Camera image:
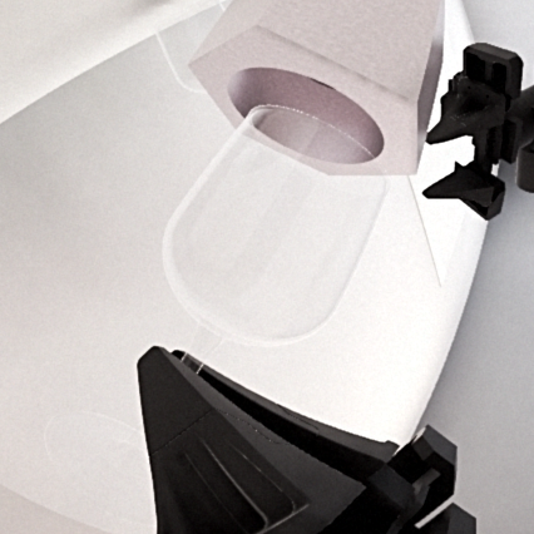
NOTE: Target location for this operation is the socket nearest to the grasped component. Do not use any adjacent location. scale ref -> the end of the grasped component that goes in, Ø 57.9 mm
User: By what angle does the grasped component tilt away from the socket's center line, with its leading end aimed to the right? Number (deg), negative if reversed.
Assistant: 7
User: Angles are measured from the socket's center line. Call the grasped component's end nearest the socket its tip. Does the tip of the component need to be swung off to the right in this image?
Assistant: No.
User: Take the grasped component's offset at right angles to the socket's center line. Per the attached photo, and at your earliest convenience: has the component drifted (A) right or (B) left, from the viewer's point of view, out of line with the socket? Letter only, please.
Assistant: A
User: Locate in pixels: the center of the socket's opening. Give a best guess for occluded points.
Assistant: (302, 122)
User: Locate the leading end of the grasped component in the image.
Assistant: (317, 155)
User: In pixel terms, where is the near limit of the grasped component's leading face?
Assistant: (334, 124)
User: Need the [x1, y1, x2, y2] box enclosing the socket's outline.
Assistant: [227, 67, 384, 164]
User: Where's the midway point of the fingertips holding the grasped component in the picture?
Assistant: (162, 353)
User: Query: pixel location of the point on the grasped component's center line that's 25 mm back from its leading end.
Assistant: (280, 218)
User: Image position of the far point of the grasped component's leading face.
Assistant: (306, 175)
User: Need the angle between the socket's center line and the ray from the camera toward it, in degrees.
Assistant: 65
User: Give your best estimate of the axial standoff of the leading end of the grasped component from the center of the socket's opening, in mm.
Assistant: 9
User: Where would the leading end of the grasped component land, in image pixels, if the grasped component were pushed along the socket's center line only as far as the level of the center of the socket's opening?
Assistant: (326, 132)
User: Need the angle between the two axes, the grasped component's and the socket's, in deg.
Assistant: 7
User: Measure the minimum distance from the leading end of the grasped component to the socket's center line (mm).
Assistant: 9
